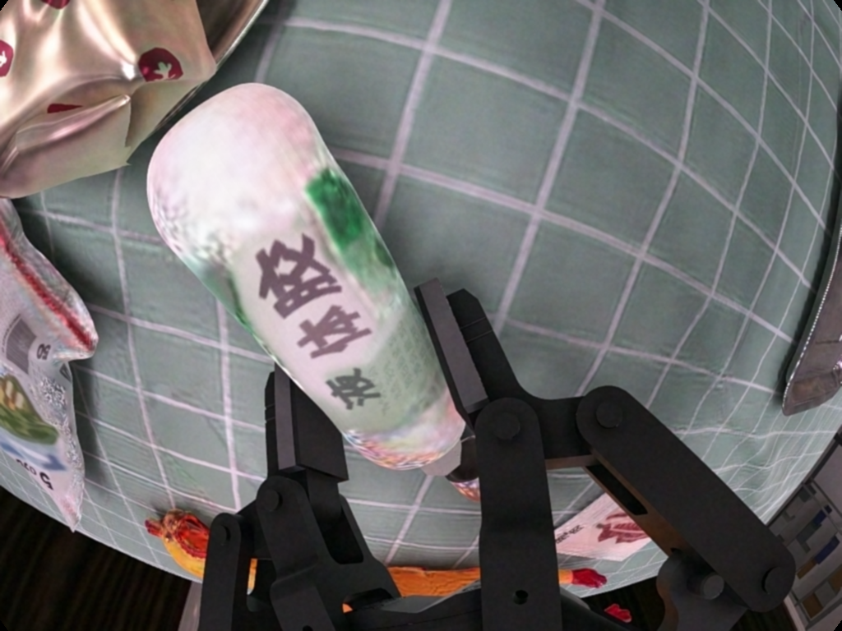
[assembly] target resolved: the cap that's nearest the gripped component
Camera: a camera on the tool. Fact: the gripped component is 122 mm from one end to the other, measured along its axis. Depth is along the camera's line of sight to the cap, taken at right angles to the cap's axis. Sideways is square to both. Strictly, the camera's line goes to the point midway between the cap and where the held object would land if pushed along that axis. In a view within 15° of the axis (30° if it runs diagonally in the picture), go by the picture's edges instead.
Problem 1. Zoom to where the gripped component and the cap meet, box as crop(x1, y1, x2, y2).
crop(320, 280, 570, 530)
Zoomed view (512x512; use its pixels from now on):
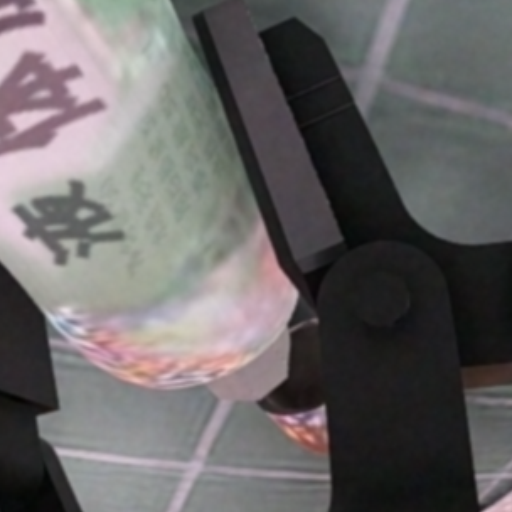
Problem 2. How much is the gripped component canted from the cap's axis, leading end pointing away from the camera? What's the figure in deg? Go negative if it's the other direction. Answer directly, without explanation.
9
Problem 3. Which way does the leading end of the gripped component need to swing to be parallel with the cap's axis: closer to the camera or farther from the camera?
closer
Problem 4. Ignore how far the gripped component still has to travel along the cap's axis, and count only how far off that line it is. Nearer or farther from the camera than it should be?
nearer
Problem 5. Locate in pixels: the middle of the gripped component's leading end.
(249, 355)
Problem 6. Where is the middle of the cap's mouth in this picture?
(306, 366)
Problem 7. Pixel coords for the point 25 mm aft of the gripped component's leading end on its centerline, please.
(185, 279)
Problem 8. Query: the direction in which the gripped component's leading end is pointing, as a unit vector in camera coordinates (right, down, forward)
[0.41, 0.72, 0.56]
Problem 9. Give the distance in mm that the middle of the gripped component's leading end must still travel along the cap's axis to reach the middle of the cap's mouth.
13.2 mm
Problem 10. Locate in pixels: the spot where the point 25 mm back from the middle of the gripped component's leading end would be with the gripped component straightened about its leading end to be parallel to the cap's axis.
(180, 261)
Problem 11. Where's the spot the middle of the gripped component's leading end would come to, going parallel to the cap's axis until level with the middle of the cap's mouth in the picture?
(278, 394)
